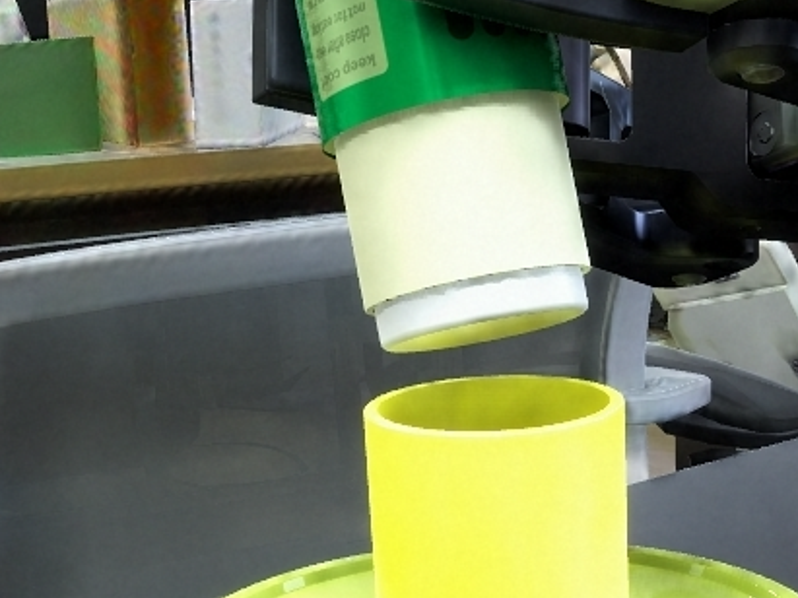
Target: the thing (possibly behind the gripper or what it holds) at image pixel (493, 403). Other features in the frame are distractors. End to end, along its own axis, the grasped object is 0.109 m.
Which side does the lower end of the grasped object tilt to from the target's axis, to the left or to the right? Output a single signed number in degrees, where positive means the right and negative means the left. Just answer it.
8
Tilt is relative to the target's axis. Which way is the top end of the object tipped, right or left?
It's tipped left.
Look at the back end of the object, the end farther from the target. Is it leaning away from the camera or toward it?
Away
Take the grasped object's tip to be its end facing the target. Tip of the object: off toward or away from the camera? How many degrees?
Toward, 17°
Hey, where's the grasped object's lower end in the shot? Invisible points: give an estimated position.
(485,332)
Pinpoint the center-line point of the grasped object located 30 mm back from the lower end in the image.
(438,85)
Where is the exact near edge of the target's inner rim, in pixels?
(494,431)
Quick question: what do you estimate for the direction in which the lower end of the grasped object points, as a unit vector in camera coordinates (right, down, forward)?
[0.18, 0.98, -0.06]
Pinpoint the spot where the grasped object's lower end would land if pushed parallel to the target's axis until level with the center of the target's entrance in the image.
(488,403)
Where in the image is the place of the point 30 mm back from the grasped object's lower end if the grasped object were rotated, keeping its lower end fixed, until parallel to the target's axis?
(474,74)
